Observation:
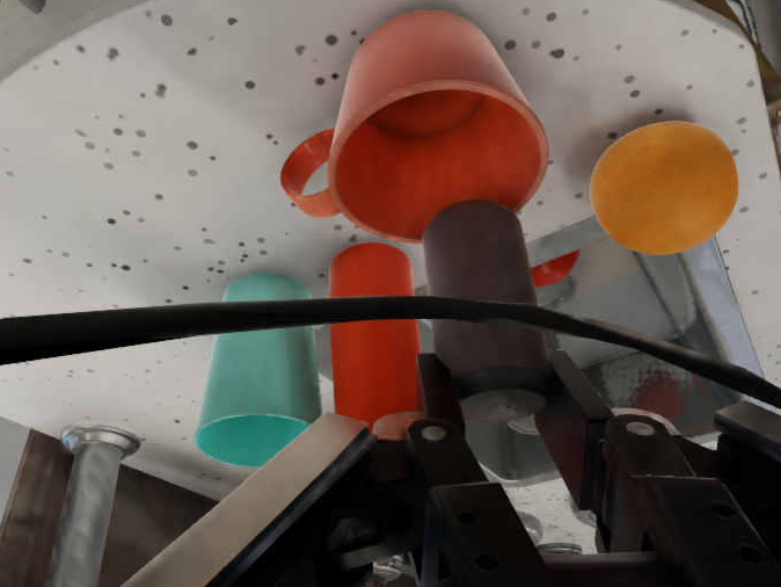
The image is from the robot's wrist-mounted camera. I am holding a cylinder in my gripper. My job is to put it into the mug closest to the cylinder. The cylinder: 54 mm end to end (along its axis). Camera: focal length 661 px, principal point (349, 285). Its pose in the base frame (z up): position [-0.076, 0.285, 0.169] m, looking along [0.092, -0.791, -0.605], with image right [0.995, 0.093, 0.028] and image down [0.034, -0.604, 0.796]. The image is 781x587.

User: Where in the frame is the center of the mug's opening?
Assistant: (436, 174)

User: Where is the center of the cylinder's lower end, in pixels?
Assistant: (469, 224)

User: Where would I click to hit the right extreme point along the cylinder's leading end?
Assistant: (514, 217)

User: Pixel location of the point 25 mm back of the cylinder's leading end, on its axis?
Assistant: (481, 301)

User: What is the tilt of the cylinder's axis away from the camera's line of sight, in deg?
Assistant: 54

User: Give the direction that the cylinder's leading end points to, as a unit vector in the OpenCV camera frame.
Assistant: [-0.03, -0.85, 0.52]

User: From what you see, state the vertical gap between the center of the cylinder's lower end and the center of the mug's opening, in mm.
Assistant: 3.3

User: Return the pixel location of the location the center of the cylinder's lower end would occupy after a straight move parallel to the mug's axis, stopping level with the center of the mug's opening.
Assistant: (468, 215)

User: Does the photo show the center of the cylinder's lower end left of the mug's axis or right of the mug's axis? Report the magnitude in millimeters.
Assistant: 6.5 mm right

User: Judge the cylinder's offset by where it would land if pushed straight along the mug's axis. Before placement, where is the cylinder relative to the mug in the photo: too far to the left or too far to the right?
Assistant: It's too far to the right.

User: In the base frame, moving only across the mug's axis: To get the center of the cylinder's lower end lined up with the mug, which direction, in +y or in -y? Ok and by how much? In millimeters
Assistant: 15.3 mm +y

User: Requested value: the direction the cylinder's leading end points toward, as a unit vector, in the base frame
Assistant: [-0.01, 0.10, -0.99]

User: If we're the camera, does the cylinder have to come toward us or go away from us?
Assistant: toward us

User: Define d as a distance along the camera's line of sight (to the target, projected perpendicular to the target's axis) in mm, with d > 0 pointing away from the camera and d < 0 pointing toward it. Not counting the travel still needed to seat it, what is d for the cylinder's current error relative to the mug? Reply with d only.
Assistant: 18.5

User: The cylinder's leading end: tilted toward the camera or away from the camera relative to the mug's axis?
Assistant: Toward

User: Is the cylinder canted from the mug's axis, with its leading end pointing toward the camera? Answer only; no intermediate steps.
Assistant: Yes

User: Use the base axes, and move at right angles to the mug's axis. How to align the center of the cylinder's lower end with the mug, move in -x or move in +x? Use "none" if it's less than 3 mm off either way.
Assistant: -x

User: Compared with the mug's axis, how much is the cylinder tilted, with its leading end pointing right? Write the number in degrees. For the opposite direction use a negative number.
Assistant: 1
